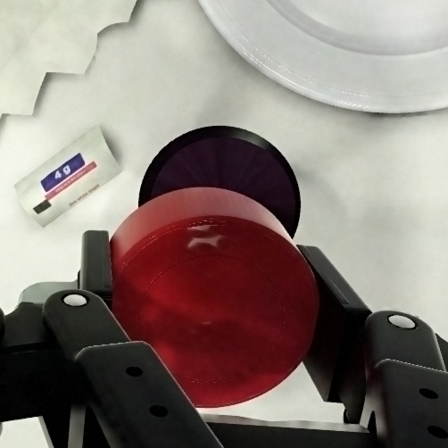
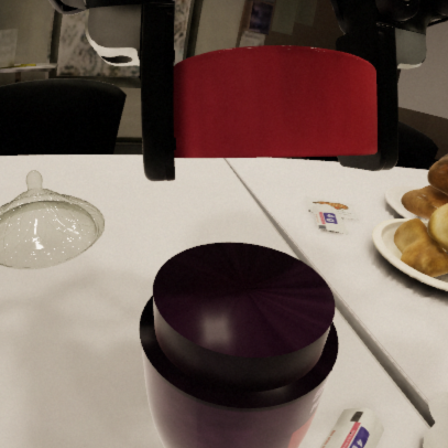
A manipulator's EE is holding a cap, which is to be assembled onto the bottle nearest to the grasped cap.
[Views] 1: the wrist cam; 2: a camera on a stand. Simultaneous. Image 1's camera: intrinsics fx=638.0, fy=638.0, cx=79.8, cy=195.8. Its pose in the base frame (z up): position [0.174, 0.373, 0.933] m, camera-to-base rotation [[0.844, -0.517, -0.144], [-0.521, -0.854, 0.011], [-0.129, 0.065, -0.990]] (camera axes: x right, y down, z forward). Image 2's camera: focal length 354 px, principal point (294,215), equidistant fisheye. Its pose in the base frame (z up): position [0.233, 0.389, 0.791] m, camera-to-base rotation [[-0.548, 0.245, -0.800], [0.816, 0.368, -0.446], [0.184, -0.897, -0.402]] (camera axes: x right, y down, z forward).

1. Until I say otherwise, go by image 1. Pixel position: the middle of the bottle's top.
(221,208)

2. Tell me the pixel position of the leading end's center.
(197,279)

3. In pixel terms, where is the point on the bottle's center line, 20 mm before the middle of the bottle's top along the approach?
(228,215)

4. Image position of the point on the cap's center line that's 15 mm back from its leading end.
(206,308)

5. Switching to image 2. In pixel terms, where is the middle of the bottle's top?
(245,288)

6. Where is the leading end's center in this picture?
(272,152)

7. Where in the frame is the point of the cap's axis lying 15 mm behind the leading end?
(272,90)

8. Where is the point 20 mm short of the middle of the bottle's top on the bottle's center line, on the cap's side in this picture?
(257,209)

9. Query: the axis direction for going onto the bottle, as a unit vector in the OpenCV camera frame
[-0.18, 0.90, 0.40]

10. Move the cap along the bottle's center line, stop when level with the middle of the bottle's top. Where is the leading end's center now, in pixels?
(256,250)

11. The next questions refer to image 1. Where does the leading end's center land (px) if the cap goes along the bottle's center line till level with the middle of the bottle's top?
(192,261)

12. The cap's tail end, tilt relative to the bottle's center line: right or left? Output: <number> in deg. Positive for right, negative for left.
5

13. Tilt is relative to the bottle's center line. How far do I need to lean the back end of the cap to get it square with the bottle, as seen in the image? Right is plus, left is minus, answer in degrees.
-5°

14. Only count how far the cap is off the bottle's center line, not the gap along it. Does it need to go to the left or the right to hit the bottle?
right

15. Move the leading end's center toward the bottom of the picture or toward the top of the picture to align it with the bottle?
up

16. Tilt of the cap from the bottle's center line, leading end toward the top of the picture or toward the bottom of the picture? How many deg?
up, 15°

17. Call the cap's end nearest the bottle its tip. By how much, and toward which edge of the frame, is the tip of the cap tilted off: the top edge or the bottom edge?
15° toward the top edge

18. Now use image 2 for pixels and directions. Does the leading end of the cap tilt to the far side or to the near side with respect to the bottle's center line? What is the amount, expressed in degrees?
near side, 12°

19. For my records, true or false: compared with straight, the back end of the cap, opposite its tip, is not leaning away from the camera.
False

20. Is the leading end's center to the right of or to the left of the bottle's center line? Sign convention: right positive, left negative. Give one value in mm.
1
